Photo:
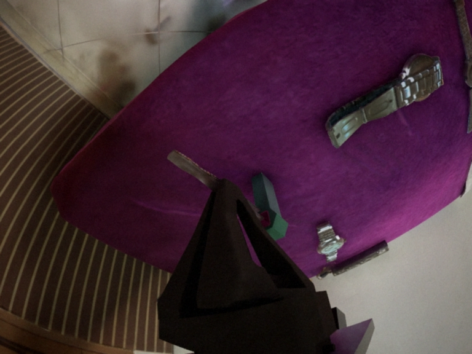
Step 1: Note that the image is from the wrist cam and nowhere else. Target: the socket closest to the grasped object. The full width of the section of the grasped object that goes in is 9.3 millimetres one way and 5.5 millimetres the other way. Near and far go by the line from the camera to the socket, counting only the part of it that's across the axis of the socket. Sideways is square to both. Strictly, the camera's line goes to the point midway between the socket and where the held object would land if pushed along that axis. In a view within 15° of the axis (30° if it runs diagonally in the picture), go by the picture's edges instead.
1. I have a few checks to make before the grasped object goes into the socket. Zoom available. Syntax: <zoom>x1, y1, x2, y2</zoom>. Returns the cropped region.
<zoom>220, 180, 320, 280</zoom>
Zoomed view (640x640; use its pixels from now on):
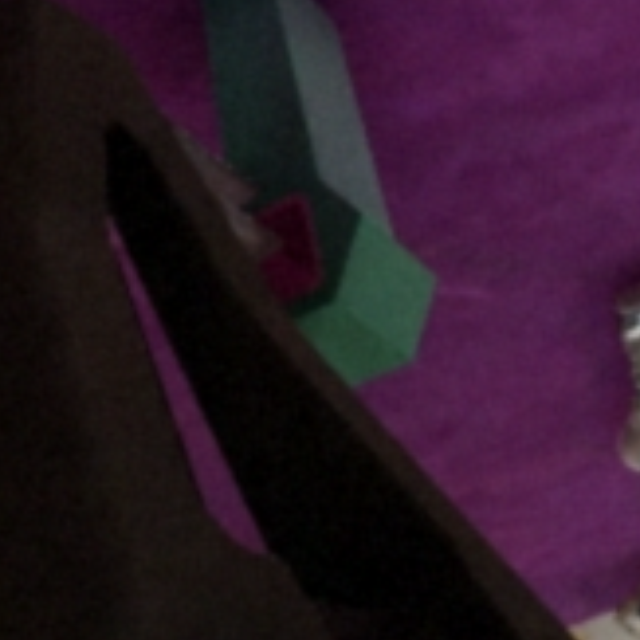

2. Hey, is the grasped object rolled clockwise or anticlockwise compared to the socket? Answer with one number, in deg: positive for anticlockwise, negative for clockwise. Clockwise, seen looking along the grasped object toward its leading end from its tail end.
+11

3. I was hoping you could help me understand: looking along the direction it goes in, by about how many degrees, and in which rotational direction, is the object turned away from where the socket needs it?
11° counterclockwise

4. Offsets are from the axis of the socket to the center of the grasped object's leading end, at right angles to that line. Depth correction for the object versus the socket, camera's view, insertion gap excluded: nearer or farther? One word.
nearer

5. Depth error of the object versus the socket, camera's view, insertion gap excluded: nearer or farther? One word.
farther

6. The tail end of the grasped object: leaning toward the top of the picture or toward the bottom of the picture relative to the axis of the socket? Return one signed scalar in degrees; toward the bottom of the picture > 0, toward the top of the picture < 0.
+3

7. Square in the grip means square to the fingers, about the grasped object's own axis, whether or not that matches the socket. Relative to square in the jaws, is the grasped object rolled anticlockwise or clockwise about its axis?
Anticlockwise

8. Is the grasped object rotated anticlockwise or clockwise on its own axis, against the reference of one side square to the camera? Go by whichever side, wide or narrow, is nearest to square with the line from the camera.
Clockwise
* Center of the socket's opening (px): [281, 251]
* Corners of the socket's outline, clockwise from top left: [248, 225], [302, 198], [317, 280], [260, 306]
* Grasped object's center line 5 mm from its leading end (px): [232, 211]
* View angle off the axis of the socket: 42°
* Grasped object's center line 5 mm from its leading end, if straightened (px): [233, 209]
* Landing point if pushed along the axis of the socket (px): [266, 235]
